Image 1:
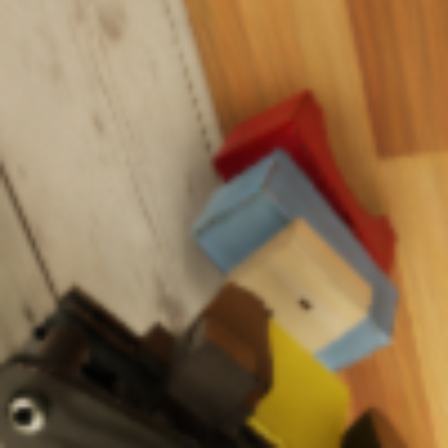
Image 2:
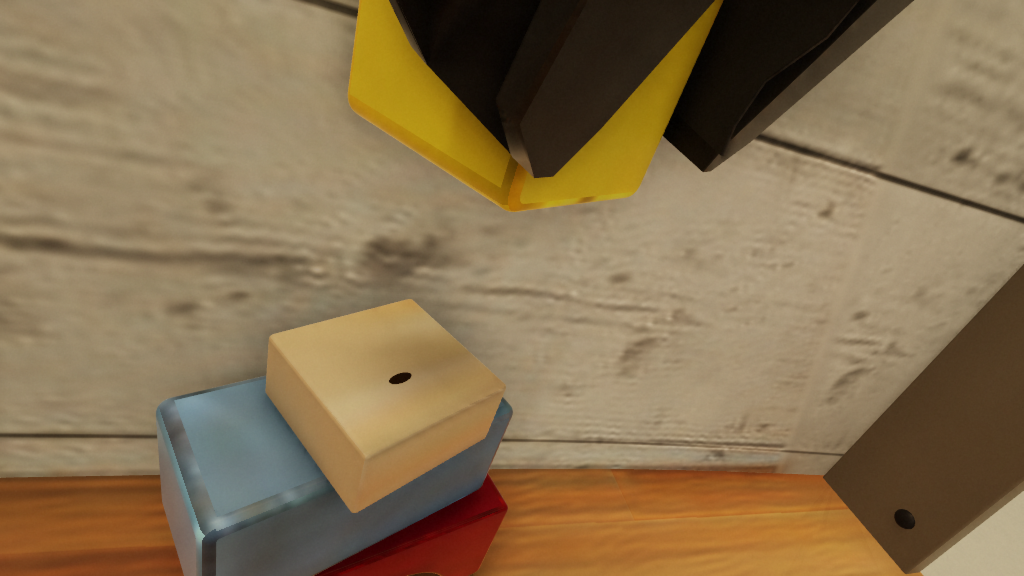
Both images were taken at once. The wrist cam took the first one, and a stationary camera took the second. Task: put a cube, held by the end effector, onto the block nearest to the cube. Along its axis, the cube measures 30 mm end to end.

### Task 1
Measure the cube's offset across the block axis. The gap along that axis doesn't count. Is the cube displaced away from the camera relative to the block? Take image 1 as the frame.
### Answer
No
